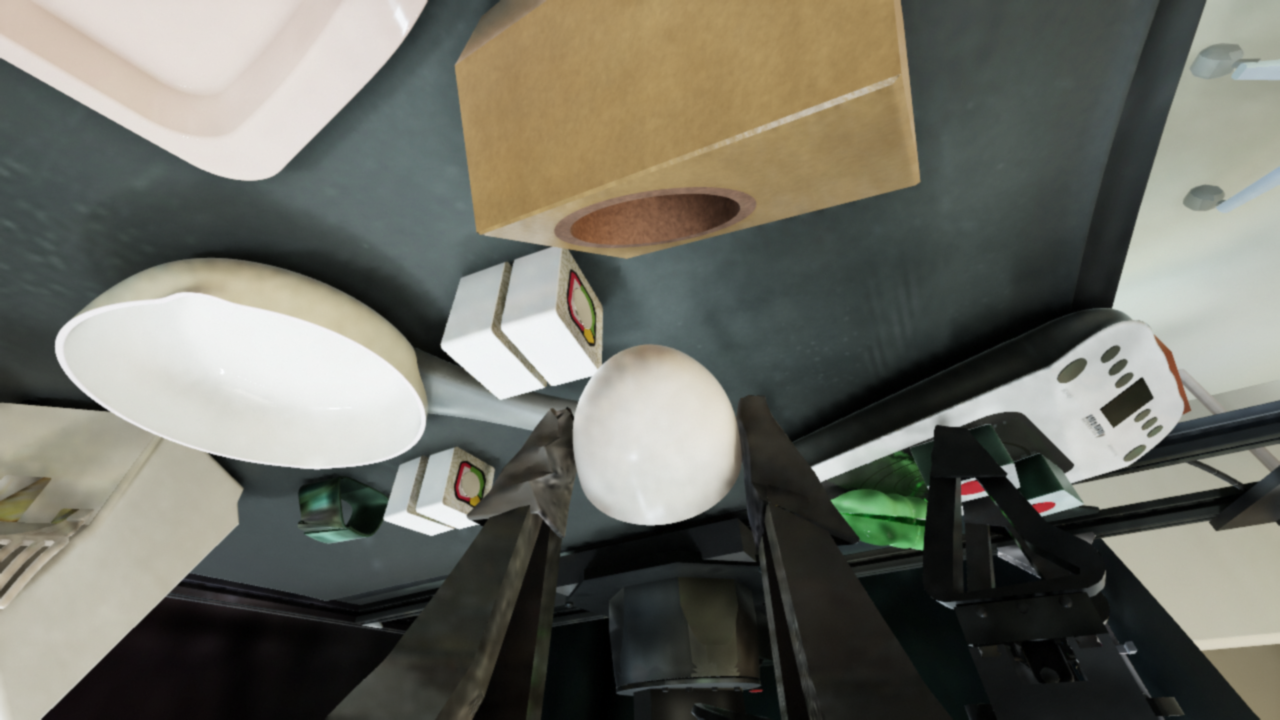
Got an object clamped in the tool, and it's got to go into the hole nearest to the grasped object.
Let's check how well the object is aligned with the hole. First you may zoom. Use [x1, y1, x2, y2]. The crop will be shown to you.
[280, 0, 890, 610]
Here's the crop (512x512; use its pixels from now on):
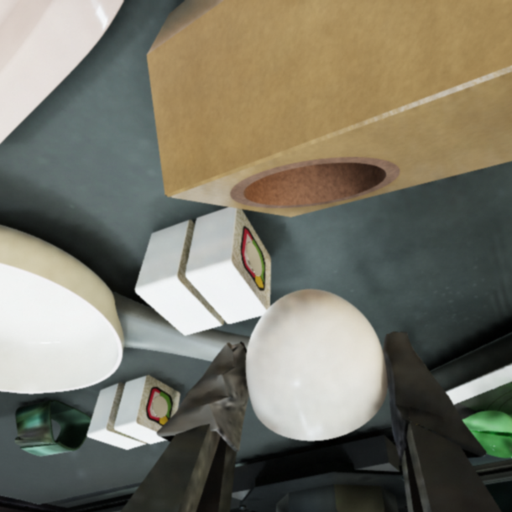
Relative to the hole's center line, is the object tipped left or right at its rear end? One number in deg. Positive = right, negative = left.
+2
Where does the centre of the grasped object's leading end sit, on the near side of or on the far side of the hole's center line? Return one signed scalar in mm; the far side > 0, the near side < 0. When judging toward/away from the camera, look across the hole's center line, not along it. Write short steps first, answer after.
Leading end at [302, 298], hole at [314, 187]
Gap along the axis ≈ 29.4 mm
Pushed straight in, it lands at [287, 179]
Its miss has a component of 11.2 px to the near side
Scale that way ≈ 1.06 px/mm
Offset = 11.2 / 1.06 = 10.6 mm
Answer: -10.6
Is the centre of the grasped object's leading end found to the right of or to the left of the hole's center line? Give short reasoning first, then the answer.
Leading end at [302, 298], hole at [314, 187]
Gap along the axis ≈ 29.4 mm
Pushed straight in, it lands at [287, 179]
Its miss has a component of 25.2 px left
Scale that way ≈ 3.86 px/mm
Offset = 25.2 / 3.86 = 6.5 mm
Answer: Left
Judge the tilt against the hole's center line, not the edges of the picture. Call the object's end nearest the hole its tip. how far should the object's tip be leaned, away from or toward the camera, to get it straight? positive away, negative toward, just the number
+31°
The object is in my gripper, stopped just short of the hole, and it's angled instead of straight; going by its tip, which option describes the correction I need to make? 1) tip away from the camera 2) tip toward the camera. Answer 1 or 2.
1
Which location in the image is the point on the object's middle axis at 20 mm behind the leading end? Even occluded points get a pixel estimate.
[313, 359]
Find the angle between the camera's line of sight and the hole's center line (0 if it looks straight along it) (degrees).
76°
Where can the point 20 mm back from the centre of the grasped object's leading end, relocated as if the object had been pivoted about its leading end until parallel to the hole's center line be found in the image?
[312, 377]
